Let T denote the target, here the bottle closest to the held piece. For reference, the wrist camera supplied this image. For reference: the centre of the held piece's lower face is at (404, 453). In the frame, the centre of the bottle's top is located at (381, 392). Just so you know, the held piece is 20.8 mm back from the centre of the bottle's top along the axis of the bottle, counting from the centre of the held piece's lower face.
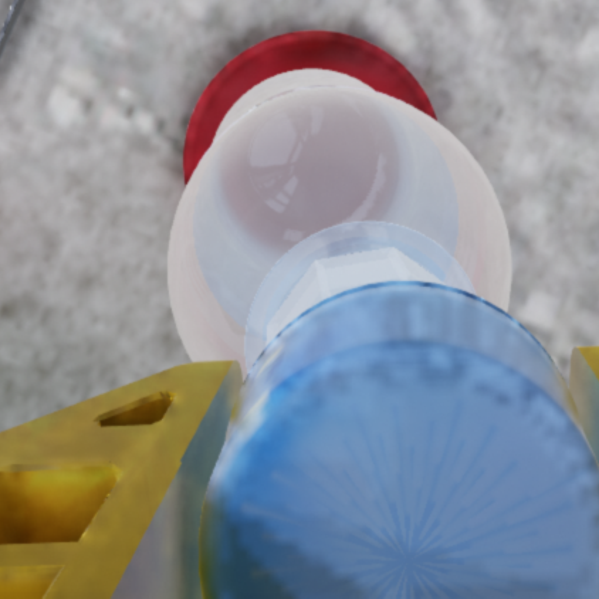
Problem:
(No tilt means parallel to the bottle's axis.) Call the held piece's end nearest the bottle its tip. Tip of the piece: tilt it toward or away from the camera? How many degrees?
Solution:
Toward, 3°
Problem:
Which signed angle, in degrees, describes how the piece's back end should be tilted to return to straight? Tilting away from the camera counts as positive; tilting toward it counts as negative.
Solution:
+3°
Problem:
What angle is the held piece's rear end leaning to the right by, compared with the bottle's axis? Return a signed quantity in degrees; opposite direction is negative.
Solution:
-7
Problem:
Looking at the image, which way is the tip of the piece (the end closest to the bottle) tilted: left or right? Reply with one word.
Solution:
right
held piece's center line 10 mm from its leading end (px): (406, 503)
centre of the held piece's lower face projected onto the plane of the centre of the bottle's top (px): (379, 375)
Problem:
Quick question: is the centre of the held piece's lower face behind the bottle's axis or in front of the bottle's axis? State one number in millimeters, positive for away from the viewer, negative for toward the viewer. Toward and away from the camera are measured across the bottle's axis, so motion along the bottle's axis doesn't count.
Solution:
-1.8
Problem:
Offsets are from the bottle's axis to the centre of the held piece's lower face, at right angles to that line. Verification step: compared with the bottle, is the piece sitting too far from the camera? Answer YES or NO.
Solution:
NO
